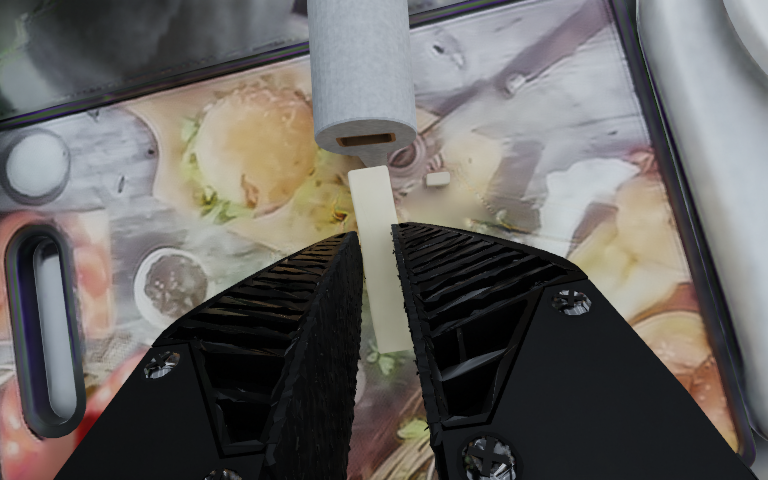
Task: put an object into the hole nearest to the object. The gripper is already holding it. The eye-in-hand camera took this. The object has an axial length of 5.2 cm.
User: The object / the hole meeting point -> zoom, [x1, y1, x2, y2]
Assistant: [250, 80, 540, 370]
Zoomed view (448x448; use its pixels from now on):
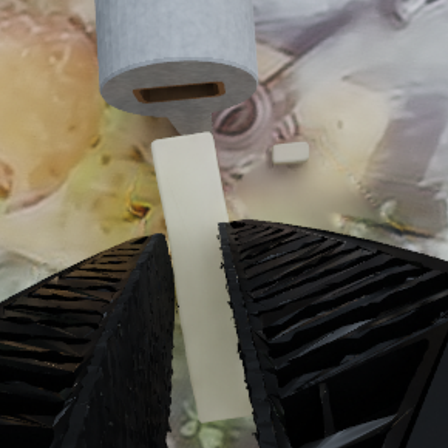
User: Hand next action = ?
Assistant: Tilt the object's back end 6 degrees left, pivoting on its leading end. Shift the object 1.9 mm away from the camera. Then slide it straight in.
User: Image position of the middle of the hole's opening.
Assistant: (179, 92)
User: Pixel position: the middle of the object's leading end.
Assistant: (181, 136)
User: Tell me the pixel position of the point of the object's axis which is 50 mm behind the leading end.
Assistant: (226, 406)
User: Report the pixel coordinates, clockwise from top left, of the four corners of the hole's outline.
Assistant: (137, 89), (217, 82), (219, 95), (145, 102)
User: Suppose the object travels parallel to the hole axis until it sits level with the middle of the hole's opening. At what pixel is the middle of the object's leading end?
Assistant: (178, 89)
